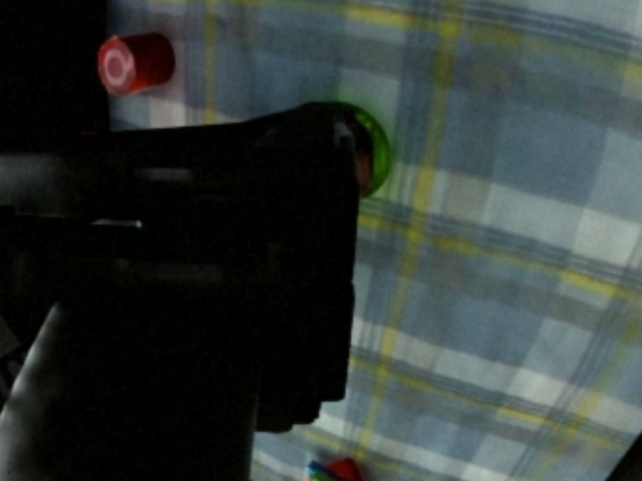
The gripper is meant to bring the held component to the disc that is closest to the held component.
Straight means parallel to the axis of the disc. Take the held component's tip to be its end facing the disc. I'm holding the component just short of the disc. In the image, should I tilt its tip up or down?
Down
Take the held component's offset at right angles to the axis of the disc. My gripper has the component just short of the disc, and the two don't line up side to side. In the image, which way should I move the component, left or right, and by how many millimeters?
Right, 3 mm
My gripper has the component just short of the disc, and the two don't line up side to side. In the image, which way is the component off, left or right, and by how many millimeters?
Left, 3 mm
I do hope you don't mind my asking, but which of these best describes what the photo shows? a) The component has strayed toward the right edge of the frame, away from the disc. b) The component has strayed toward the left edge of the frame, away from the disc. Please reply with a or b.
b
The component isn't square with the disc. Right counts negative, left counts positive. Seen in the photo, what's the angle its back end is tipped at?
-4°
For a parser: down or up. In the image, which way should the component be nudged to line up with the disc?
down
